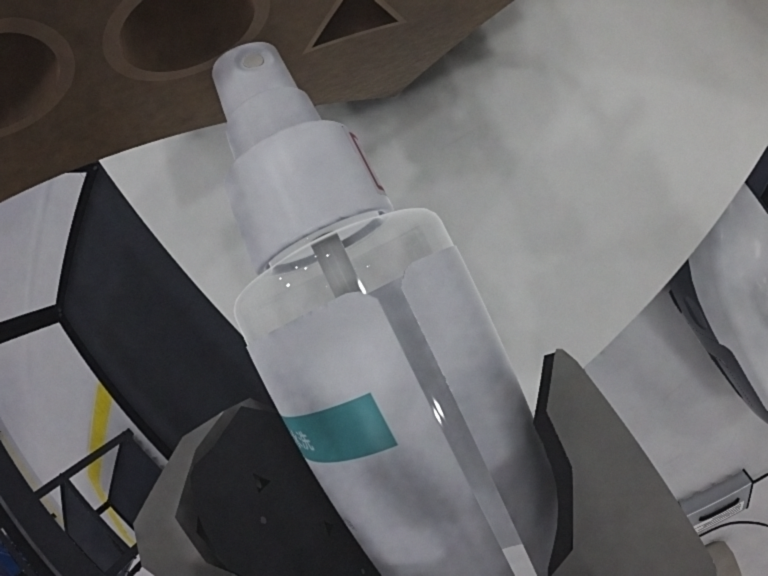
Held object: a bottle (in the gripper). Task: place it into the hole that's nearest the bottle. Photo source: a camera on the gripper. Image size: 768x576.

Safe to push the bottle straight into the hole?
Not yet. Swing the bottle's rear end 3° left and 8° farther from the camera, pivoting on its leading end. Move the bottle 9.8 mm left. Then slide it straight in.
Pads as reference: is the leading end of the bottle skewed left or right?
left
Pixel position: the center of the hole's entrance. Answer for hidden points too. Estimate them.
[187, 29]
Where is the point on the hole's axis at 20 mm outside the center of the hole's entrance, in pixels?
[205, 96]
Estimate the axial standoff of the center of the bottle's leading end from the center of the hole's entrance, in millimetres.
14.1 mm
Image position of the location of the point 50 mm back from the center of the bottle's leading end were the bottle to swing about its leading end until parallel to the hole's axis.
[324, 280]
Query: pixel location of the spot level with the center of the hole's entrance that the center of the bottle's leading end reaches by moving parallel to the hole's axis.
[229, 18]
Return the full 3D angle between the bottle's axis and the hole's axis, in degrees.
9°
